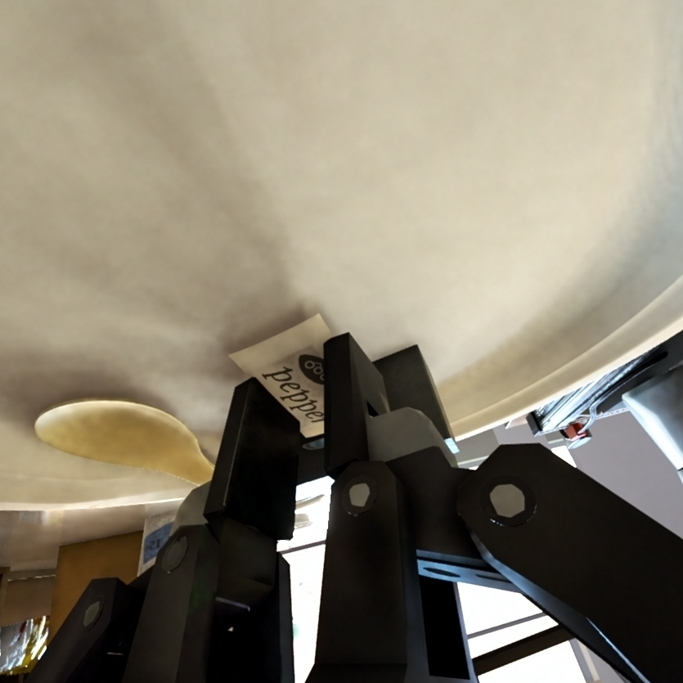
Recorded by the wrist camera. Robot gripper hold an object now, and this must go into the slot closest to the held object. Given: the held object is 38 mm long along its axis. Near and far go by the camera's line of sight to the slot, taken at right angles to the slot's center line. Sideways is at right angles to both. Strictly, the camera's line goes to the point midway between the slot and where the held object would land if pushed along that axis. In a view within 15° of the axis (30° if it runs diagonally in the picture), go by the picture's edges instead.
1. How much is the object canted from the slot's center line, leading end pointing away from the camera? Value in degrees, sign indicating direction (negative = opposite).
-17

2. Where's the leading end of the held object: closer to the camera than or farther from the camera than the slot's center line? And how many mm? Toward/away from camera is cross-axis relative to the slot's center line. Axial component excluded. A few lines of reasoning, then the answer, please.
Leading end at (342,426), slot at (341,436)
Gap along the axis ≈ 8.1 mm
Pushed straight in, it lands at (351,431)
Its miss has a component of 7.0 px closer to the camera
Scale that way ≈ 2.68 px/mm
Offset = 7.0 / 2.68 = 2.6 mm
Final answer: 2.6 mm closer

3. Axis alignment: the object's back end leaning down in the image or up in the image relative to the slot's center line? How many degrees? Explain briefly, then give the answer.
Leading end at (342,426)
30 mm back along its center line: (289,359)
If it were straight, that would be at (291,398)
The difference has a component of 35.7 px up in the image
At about 4.06 px/mm, that's 35.7 / 4.06 = 8.8 mm
Its back end leans asin(8.8 / 30) = 17° that way, so its leading end points down in the image
Final answer: 17° up

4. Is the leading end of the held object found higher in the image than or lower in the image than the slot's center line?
higher

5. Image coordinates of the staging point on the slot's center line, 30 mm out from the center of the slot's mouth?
(294,414)

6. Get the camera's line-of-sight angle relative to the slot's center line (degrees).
26

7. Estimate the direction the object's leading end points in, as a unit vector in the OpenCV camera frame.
[0.44, 0.64, 0.63]
